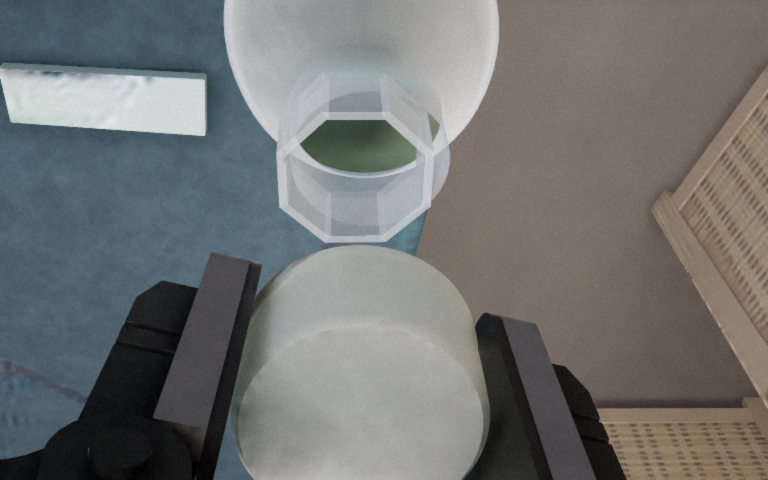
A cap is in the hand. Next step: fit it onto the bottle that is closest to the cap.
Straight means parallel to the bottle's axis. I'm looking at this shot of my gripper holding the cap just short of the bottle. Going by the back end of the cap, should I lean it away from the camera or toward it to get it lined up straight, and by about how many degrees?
Away from the camera, 11°
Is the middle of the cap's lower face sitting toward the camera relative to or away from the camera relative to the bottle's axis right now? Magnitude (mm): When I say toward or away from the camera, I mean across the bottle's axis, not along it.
Away, 7.5 mm
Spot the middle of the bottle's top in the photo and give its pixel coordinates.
[355, 180]
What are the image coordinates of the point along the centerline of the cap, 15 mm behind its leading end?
[360, 419]
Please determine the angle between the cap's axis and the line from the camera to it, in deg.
33 deg
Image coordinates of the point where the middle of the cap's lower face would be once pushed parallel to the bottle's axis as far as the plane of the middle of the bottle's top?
[354, 219]
